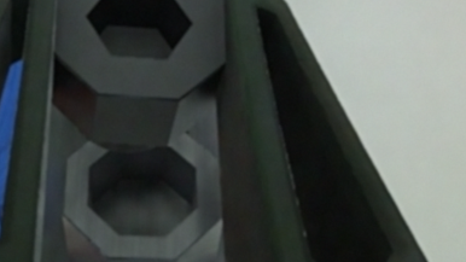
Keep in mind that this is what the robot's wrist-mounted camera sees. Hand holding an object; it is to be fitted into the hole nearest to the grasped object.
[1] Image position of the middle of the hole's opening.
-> (142, 186)
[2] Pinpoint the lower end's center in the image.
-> (124, 106)
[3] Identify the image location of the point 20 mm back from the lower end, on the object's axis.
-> (138, 24)
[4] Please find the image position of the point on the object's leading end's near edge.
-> (123, 153)
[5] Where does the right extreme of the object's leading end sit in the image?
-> (178, 109)
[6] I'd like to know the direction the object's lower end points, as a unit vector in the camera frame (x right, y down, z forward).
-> [-0.04, 0.56, 0.83]
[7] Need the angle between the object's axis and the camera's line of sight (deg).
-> 34°
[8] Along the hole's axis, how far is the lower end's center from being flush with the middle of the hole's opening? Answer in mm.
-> 17.6 mm
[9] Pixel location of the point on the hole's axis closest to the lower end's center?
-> (142, 128)
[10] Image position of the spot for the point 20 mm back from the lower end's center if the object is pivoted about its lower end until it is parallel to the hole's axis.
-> (122, 22)
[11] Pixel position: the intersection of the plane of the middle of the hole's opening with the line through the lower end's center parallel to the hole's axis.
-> (125, 165)
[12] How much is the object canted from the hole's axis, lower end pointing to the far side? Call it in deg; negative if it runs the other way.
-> 1
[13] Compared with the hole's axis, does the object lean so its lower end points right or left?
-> left
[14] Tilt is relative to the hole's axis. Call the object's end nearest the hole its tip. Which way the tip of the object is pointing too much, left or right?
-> It points too much to the left.
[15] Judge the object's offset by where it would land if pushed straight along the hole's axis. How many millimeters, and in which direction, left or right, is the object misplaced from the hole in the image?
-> 2.8 mm, left
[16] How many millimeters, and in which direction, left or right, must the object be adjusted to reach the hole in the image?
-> 2.8 mm, right
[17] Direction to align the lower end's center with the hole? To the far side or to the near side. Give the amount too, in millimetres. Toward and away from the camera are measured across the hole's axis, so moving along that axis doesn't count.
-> near side, 4.1 mm
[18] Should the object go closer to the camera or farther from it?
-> Closer
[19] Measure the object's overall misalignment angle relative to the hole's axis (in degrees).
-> 6°
